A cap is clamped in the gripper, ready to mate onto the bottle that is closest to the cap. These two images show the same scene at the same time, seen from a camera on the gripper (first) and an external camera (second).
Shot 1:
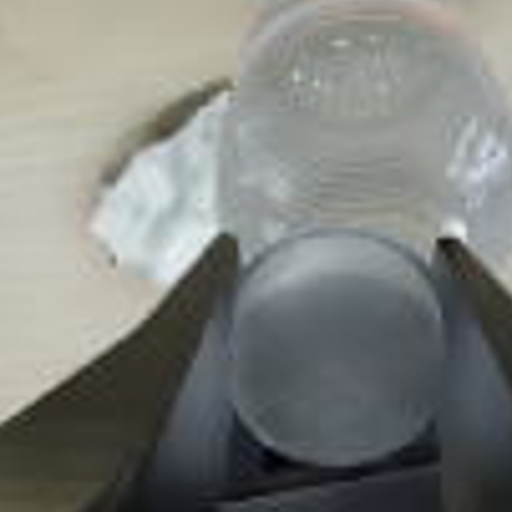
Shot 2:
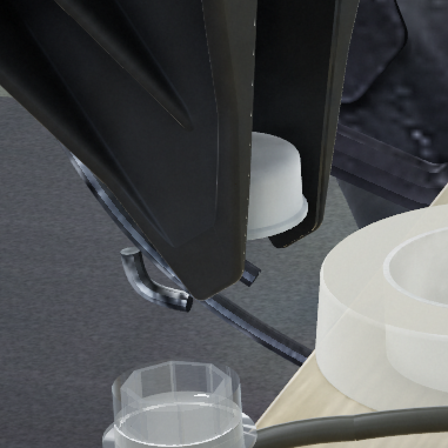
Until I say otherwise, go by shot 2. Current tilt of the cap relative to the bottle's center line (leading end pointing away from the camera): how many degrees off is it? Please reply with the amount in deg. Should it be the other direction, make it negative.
1
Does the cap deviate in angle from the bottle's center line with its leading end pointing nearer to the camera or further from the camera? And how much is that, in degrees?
1° further
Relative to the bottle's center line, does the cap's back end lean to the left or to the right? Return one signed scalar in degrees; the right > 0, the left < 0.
1
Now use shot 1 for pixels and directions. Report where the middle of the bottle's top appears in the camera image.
(381, 288)
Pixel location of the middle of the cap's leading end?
(336, 329)
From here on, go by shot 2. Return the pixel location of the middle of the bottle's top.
(175, 383)
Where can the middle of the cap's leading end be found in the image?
(233, 213)
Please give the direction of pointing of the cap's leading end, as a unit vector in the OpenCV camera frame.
[0.04, 0.93, 0.36]
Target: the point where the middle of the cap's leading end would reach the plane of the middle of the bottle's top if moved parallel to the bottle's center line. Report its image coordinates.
(243, 378)
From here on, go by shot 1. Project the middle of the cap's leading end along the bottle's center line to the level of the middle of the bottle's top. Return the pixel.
(334, 224)
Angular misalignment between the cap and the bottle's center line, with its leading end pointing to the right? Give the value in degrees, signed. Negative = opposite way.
0
